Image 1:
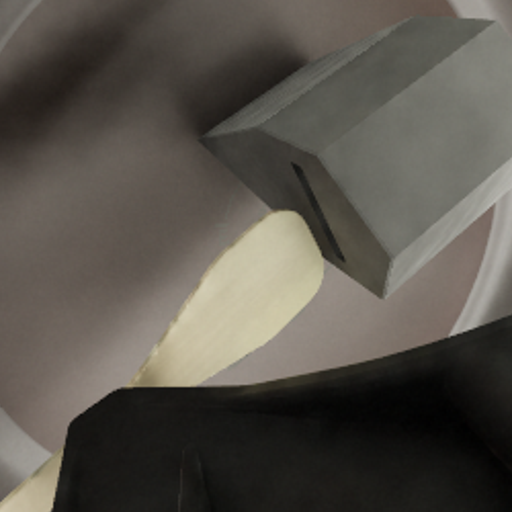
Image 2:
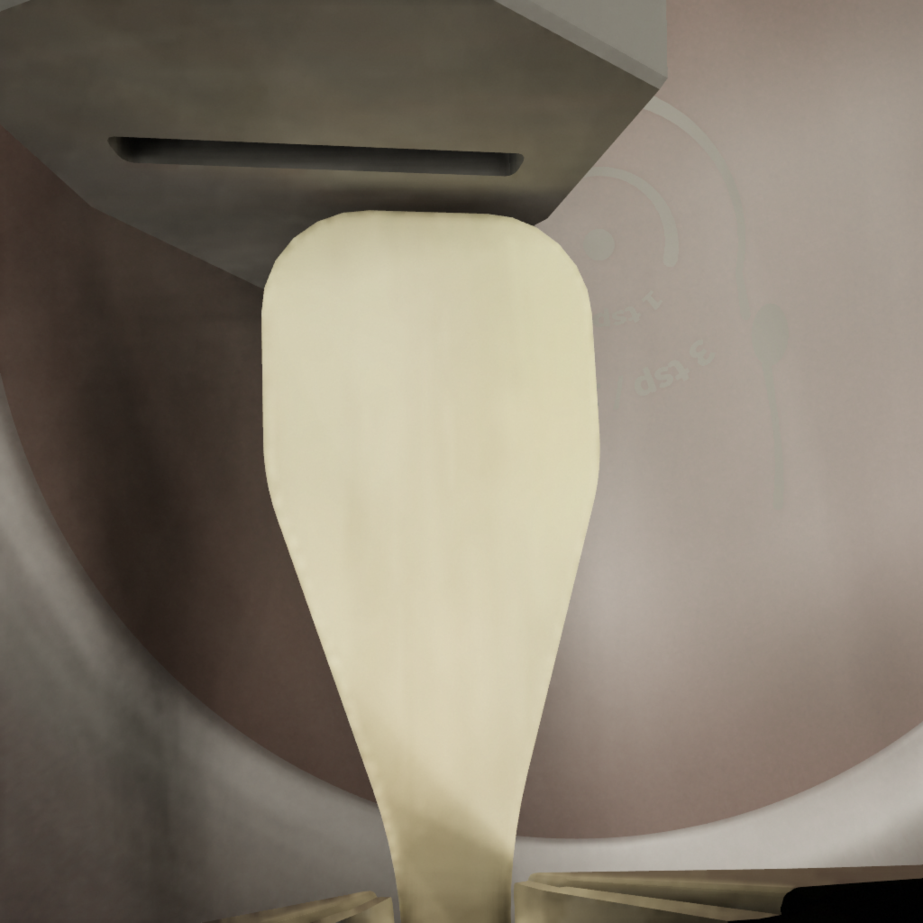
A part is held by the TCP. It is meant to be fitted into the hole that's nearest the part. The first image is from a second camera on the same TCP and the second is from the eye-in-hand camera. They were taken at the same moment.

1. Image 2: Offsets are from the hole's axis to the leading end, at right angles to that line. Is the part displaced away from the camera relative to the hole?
Yes
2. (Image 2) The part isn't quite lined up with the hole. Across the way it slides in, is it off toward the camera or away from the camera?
away
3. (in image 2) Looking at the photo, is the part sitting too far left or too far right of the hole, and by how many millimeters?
Too far right, 8.0 mm
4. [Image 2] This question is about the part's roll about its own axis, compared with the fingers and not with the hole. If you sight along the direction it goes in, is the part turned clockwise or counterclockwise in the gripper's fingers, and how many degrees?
Clockwise, 6 degrees
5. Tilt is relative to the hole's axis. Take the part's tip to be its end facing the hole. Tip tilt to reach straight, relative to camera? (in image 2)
7° toward the camera.
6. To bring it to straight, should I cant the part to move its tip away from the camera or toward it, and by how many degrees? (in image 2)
Tip toward the camera, 7°
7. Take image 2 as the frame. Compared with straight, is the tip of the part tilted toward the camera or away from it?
The tip is tilted 7° away from the camera.
